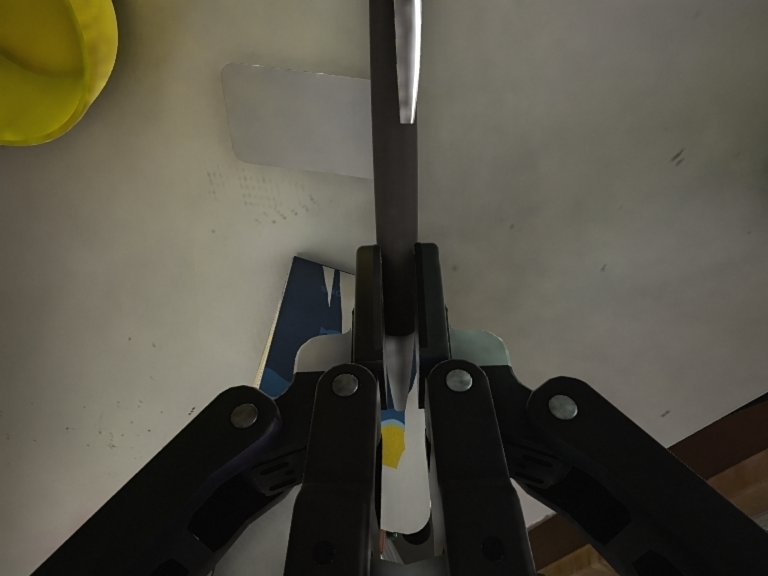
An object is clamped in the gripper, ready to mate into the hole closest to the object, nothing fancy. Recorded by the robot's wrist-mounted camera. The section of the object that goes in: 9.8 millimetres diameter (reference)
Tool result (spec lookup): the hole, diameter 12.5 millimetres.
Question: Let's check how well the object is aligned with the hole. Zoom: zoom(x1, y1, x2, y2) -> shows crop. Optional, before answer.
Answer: zoom(160, 166, 570, 576)
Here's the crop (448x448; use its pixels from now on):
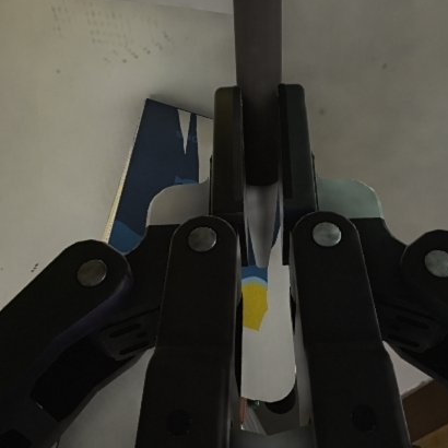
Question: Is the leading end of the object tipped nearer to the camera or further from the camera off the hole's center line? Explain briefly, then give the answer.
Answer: If it were straight, the object would be seen about 35° from end-on
It's seen about 58° from end-on
Its back end leans 58 - 35 = 23° further from the camera, so its leading end points nearer to the camera
So: Nearer
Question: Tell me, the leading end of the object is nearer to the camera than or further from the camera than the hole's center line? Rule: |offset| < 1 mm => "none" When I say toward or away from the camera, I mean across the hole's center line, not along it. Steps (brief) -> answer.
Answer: Leading end at (262, 265), hole at (279, 396)
Gap along the axis ≈ 89.3 mm
Pushed straight in, it lands at (261, 405)
Its miss has a component of 10.6 px nearer to the camera
Scale that way ≈ 2.74 px/mm
Offset = 10.6 / 2.74 = 3.9 mm
So: Nearer
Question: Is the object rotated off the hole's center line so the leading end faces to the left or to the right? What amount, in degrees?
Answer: Right, 3°
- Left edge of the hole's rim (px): (263, 395)
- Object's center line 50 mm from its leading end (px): (257, 80)
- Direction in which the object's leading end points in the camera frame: [0.03, 0.95, 0.30]
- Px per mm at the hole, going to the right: 2.6
